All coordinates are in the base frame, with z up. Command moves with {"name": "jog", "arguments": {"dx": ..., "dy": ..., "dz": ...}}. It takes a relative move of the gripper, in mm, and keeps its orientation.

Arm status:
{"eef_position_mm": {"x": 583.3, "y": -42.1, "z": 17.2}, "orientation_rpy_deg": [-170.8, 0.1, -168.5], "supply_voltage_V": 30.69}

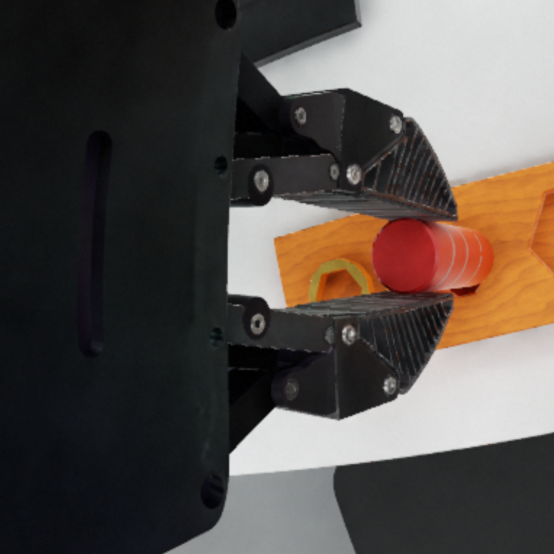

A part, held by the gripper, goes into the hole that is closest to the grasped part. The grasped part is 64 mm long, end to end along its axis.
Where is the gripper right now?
{"x": 583.3, "y": -42.1, "z": 17.2}
